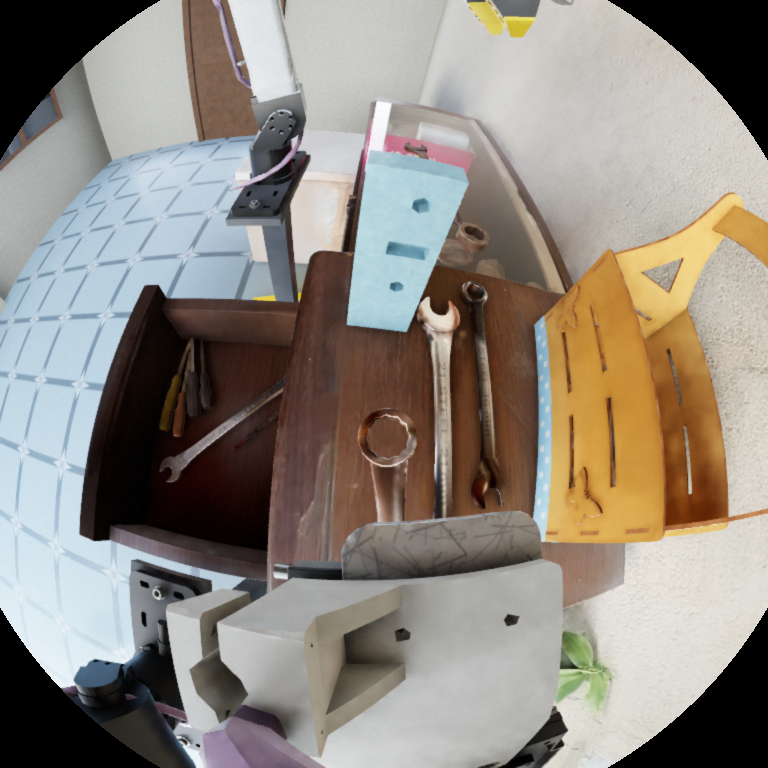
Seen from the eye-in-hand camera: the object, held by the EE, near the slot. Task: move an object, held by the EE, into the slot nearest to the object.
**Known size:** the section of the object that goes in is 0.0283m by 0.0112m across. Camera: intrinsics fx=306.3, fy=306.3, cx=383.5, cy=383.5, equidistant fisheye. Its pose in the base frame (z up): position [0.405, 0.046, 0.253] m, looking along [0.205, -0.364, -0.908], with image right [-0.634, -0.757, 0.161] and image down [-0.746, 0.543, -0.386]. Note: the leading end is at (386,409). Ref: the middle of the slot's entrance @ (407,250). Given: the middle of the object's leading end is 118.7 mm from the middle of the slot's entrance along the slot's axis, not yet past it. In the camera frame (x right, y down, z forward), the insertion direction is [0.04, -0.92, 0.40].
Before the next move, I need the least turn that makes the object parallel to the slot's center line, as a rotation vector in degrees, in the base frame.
[5, 6, -6]
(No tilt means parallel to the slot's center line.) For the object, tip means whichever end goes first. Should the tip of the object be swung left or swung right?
It should be swung right.
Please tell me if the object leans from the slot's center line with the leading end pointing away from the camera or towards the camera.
Towards
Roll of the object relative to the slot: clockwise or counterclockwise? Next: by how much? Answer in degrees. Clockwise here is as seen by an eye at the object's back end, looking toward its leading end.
Counterclockwise, 15°
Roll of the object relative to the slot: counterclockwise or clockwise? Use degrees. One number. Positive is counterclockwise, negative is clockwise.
15
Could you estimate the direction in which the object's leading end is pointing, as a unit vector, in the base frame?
[0.80, -0.59, 0.14]
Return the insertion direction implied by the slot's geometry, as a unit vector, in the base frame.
[0.74, -0.67, 0.00]
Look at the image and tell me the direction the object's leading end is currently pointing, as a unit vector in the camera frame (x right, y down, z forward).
[-0.04, -0.97, 0.25]
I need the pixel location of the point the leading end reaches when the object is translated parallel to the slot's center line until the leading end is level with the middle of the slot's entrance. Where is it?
(392,250)
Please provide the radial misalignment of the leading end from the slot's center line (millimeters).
10.7 mm
